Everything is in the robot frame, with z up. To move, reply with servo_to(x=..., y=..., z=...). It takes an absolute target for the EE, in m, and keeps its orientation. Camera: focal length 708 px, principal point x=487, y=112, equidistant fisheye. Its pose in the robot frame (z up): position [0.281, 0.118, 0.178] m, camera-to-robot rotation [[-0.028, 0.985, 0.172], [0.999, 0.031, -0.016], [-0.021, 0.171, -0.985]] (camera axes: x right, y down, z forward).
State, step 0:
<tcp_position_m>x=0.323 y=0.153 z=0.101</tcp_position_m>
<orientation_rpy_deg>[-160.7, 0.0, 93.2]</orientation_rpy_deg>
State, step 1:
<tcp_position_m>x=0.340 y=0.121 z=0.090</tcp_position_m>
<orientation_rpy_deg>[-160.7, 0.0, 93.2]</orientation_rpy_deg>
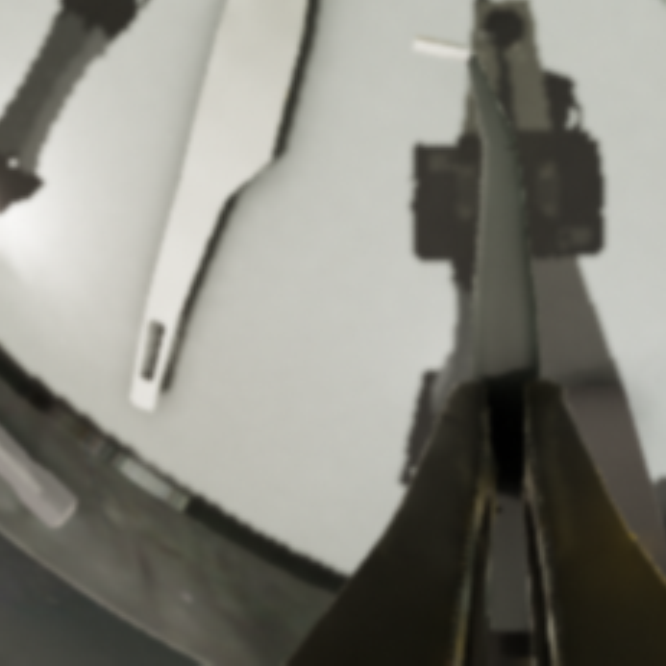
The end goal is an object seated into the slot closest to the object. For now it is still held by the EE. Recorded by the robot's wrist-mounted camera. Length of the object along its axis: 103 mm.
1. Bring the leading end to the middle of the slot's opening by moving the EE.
servo_to(x=0.346, y=0.125, z=0.090)

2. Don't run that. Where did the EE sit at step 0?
x=0.323 y=0.153 z=0.101
